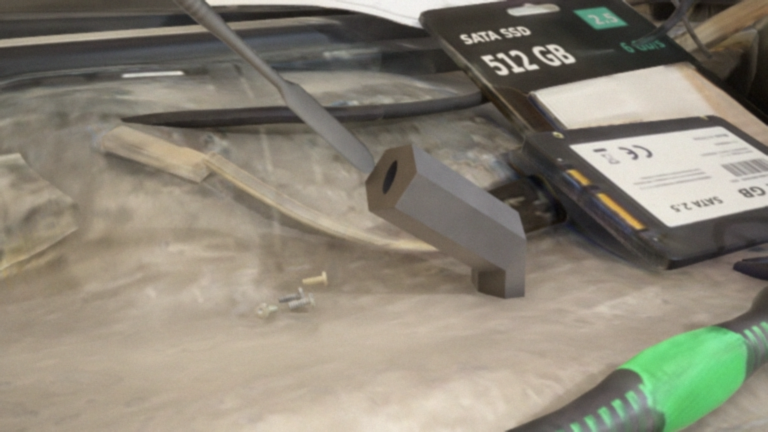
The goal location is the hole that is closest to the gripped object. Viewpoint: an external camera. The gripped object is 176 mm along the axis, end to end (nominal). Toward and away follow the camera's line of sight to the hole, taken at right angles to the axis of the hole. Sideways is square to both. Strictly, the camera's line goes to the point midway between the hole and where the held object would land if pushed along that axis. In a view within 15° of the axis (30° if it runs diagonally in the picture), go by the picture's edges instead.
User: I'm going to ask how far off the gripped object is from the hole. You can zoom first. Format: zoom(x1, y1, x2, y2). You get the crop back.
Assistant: zoom(260, 80, 420, 240)
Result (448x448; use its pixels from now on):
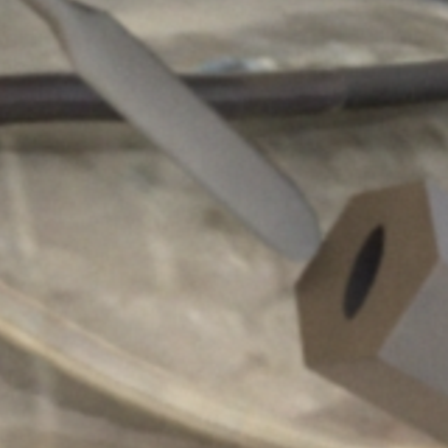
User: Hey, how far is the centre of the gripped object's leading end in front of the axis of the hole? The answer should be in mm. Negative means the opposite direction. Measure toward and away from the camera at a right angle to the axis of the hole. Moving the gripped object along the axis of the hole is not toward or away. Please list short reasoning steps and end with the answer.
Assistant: Leading end at [317, 247], hole at [364, 272]
Gap along the axis ≈ 2.2 mm
Pushed straight in, it lands at [336, 259]
Its miss has a component of 30.8 px away from the viewer
Scale that way ≈ 6.52 px/mm
Offset = 30.8 / 6.52 = 4.7 mm
=> -4.7
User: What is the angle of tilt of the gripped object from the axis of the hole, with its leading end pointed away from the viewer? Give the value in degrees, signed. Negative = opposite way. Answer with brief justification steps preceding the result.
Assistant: If it were straight, the gripped object would be seen about 58° from end-on
It's seen about 55° from end-on
Its tail end leans 58 - 55 = 3° toward the viewer, so its leading end points away from the viewer
=> 3
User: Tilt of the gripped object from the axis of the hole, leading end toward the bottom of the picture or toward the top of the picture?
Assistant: down
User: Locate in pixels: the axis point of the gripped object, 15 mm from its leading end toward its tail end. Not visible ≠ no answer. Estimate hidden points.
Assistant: [204, 145]
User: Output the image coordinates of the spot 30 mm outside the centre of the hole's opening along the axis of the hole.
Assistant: [81, 102]
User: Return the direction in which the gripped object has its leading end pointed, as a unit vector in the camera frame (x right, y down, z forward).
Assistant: [0.59, 0.51, 0.62]
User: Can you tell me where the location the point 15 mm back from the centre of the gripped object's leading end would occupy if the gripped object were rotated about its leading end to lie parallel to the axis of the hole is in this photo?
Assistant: [182, 167]
